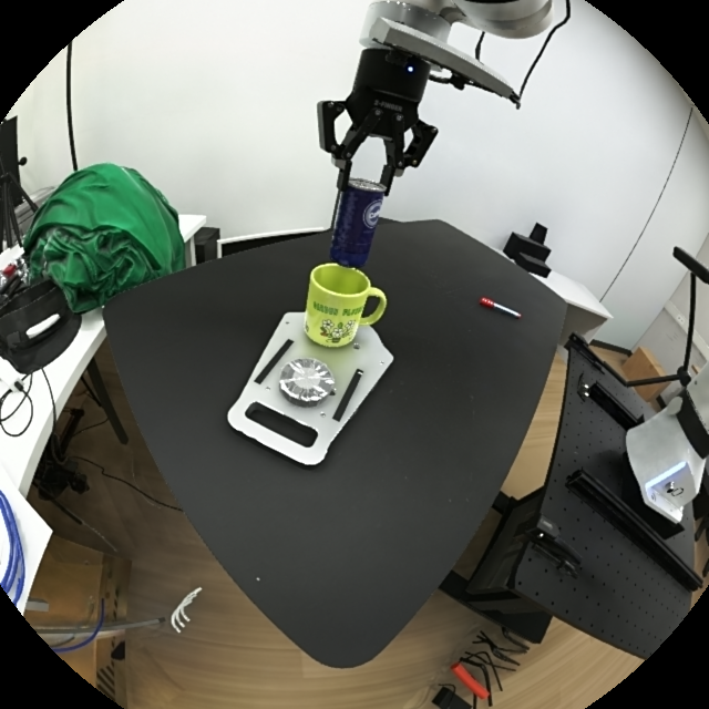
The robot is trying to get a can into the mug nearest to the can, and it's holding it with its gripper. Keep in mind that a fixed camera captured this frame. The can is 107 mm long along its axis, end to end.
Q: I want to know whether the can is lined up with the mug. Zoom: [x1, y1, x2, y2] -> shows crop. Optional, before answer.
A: [250, 140, 440, 330]
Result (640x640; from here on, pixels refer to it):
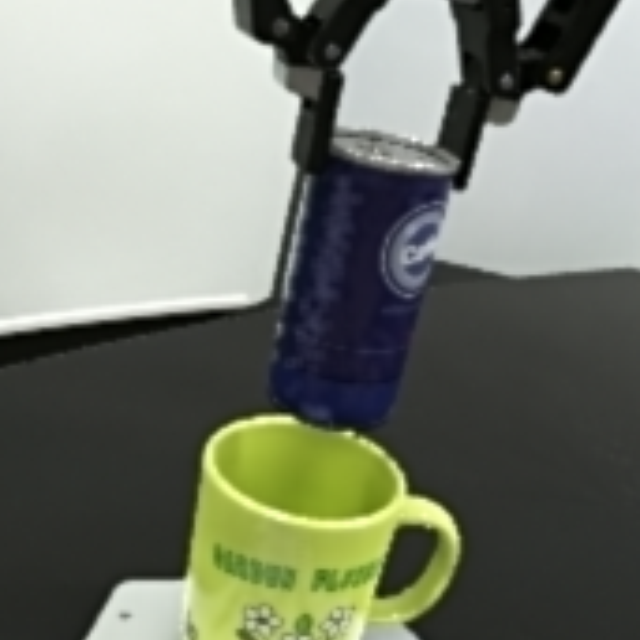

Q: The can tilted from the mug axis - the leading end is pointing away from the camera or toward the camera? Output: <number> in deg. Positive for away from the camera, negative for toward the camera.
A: 1

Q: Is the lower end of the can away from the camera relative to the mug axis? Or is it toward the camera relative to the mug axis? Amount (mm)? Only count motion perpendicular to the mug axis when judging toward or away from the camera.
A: Unclear from this view: somewhere between 10 mm toward and 3 mm away. I'd look again from closer, or from another side.

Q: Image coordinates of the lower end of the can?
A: (329, 401)

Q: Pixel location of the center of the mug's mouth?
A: (306, 466)

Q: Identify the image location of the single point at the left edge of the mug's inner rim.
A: (214, 446)

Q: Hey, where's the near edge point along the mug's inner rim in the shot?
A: (294, 516)

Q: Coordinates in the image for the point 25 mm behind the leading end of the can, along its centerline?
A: (341, 345)

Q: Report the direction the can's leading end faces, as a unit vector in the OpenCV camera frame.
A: [-0.20, 0.68, 0.70]

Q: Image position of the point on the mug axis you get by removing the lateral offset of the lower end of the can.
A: (323, 396)

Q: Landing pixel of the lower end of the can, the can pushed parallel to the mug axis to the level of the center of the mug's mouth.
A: (312, 470)
